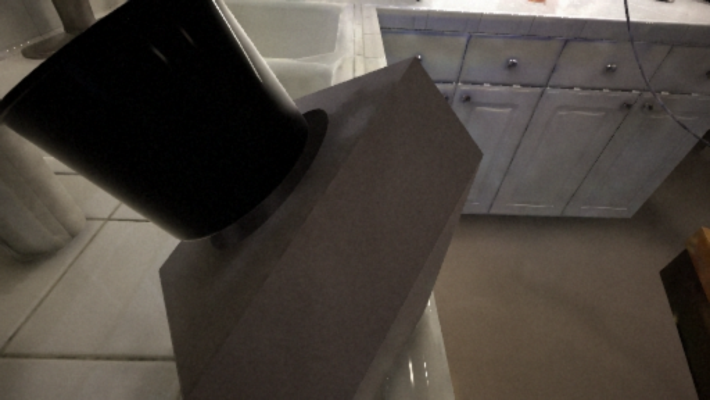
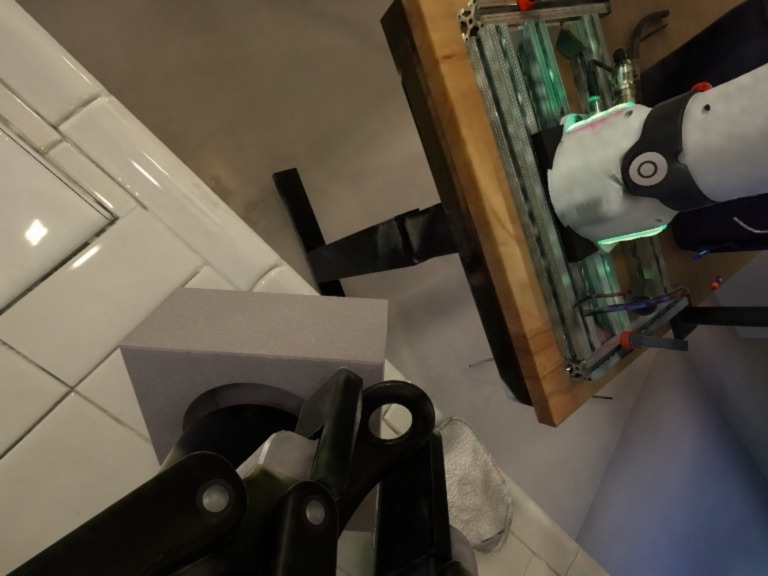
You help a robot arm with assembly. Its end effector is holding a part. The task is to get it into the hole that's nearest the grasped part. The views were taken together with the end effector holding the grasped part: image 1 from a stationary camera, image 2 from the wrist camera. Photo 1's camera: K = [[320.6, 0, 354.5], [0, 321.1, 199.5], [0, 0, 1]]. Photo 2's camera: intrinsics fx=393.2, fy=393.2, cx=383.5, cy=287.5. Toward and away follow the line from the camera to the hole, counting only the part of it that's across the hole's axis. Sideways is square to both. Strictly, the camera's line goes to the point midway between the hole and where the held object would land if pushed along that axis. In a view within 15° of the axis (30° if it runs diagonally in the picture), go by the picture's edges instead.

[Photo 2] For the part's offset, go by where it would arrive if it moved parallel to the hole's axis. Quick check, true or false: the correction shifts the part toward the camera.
True

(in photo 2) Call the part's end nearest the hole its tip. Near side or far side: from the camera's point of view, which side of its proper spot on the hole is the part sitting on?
Far side

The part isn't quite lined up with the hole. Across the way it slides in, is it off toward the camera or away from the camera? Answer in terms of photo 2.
away

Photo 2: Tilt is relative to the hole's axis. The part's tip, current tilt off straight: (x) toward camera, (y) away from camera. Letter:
y

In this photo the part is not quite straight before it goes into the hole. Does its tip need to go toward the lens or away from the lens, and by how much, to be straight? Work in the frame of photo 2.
Toward the lens, 10°

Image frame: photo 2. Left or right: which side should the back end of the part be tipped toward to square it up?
Left

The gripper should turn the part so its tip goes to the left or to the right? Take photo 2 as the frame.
So the tip goes to the right.

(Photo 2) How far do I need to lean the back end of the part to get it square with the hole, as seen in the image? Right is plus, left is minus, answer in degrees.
-3°
